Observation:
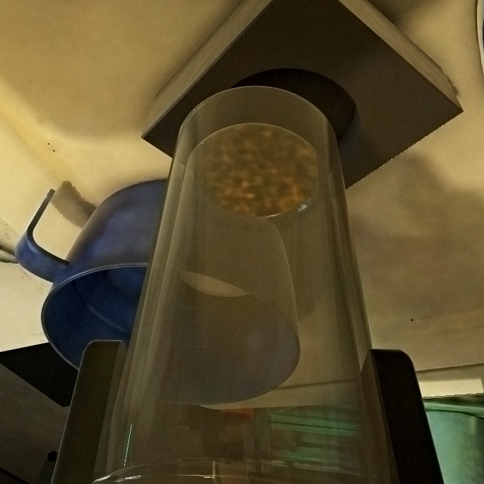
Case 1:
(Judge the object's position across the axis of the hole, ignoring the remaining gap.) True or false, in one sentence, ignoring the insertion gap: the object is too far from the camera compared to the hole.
False, it is not too far from the camera.
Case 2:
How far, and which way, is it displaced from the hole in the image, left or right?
9 mm left
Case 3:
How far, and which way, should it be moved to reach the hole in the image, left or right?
9 mm right
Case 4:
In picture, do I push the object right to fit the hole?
Yes
